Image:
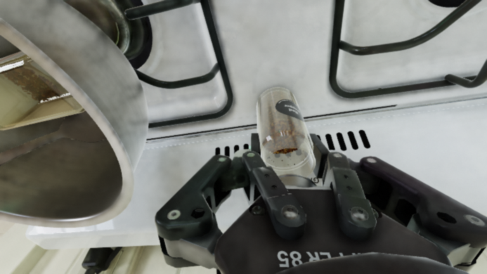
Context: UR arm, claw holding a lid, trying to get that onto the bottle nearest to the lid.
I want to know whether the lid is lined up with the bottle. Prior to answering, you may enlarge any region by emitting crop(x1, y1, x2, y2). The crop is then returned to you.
crop(220, 120, 360, 260)
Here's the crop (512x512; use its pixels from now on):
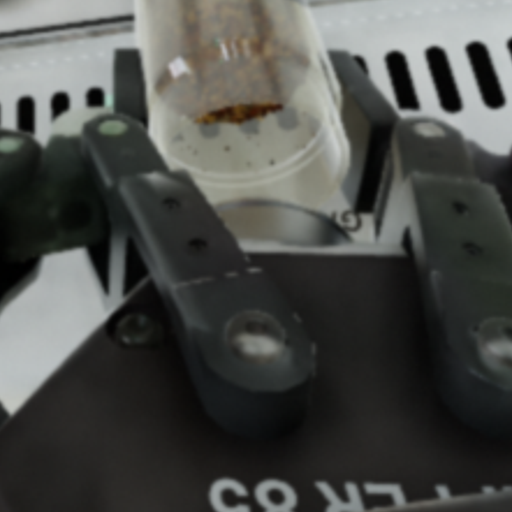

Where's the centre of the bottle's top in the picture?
(248, 169)

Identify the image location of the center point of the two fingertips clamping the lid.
(225, 83)

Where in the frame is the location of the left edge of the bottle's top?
(151, 183)

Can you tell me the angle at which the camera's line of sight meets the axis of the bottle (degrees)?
47.7

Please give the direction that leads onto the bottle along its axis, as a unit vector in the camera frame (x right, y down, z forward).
[0.04, -0.62, 0.78]

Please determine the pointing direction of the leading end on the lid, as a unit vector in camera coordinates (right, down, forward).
[0.03, -0.40, 0.92]

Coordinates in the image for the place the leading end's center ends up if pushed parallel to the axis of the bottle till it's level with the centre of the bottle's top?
(239, 234)

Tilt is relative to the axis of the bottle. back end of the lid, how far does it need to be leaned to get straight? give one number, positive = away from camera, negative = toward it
+14.3°

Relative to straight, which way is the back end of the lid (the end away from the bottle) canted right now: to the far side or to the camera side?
Camera side

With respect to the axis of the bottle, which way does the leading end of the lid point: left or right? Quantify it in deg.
3.8 degrees left

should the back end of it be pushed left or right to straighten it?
left

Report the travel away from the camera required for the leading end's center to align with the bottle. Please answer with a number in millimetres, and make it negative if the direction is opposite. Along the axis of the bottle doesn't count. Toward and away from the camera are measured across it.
-20

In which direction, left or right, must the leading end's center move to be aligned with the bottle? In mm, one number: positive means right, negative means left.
4

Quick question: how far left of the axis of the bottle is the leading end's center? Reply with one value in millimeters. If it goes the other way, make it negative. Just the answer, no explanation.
4
